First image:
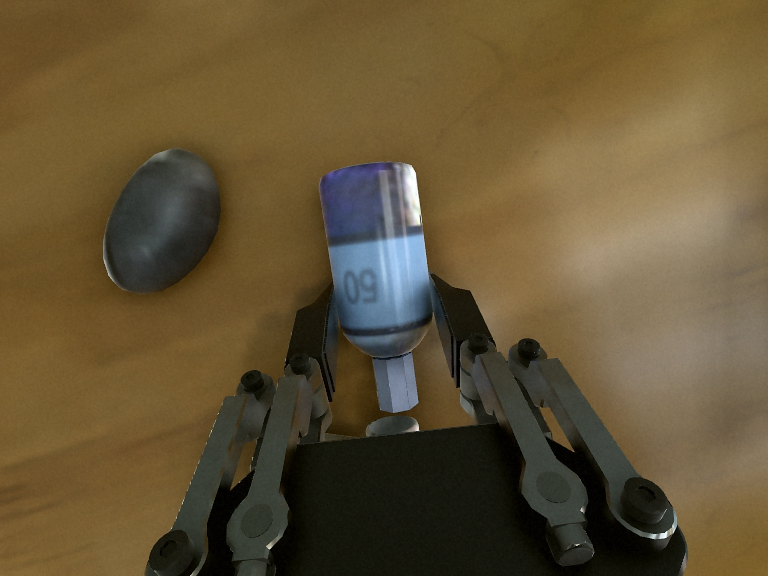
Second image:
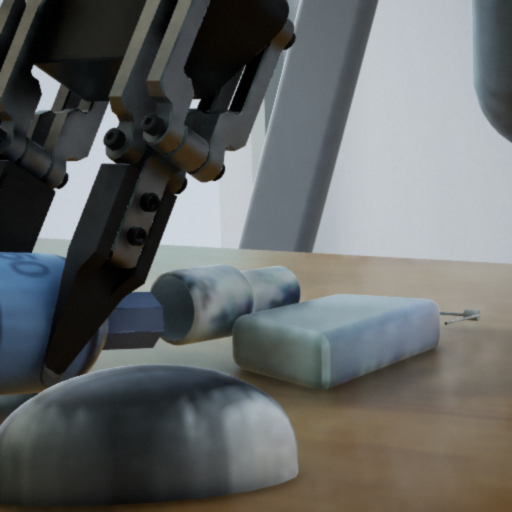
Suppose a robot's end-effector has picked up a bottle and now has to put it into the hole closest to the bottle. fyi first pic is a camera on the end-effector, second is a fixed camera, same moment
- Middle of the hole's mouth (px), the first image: (391, 424)
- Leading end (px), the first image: (398, 403)
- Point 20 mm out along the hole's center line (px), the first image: (385, 377)
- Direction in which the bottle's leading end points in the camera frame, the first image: [0.14, 0.98, 0.13]
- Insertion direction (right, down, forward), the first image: [0.13, 0.99, 0.03]
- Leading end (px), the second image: (143, 320)
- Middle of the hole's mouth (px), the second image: (171, 308)
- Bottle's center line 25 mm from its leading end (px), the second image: (80, 321)
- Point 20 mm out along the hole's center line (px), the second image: (121, 316)
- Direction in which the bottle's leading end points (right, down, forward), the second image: [0.67, 0.01, 0.74]
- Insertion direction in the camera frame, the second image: [0.68, -0.09, 0.73]
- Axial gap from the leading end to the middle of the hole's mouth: 7.6 mm
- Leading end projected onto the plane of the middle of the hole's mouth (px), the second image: (162, 317)
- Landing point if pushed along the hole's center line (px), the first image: (400, 420)

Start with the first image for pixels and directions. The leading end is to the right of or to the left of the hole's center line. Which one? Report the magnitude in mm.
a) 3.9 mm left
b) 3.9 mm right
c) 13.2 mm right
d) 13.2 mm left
b

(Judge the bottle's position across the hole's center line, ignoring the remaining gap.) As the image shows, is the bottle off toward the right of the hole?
Yes

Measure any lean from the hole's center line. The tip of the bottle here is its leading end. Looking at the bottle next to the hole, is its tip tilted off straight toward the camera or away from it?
Its tip is tilted off away from the camera.

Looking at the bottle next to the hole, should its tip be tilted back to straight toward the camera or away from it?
Its tip should be tilted back toward the camera.

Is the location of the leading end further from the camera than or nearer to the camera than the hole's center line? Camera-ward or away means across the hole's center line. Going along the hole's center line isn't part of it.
Further

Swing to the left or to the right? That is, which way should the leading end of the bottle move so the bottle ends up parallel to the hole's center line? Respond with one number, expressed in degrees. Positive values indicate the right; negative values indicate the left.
-1

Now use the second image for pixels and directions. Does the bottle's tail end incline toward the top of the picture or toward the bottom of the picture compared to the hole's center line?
Up

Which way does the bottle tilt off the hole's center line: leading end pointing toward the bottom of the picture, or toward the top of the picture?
Down
